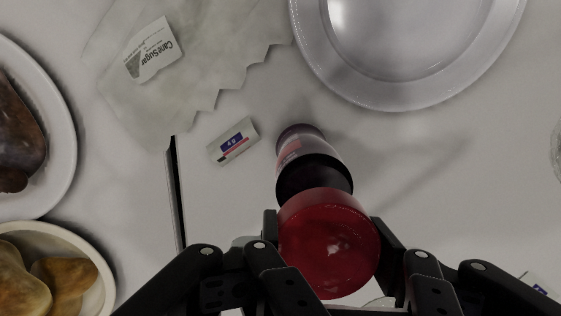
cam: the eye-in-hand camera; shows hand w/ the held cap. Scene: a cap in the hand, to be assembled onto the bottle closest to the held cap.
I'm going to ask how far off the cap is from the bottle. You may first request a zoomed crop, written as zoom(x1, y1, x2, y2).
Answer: zoom(190, 116, 390, 316)
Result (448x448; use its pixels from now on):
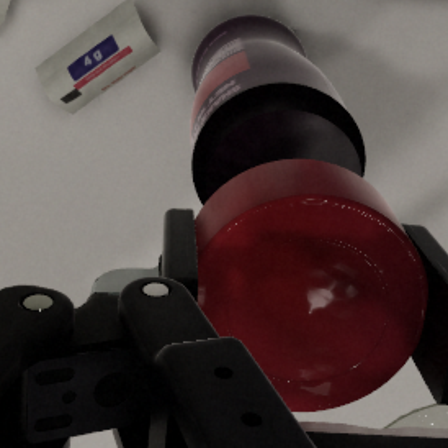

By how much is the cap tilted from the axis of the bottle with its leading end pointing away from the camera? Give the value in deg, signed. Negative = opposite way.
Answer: 3

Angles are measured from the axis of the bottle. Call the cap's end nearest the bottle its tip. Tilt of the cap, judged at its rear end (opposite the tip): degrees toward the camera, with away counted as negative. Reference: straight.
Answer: 3°

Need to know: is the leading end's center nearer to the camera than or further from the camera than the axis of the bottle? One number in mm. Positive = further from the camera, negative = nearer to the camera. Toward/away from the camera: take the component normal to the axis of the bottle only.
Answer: 3

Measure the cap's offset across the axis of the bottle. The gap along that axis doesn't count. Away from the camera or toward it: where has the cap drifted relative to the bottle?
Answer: Away from it

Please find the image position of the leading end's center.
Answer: x=293, y=261

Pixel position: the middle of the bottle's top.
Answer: x=284, y=183

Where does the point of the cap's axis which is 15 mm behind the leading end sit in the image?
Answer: x=303, y=297

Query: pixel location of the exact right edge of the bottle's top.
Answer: x=361, y=162

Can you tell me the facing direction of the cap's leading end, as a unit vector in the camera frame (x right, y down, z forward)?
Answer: [-0.01, -0.26, 0.96]

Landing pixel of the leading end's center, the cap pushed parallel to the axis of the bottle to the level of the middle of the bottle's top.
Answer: x=275, y=195

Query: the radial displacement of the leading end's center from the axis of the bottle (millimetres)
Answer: 4
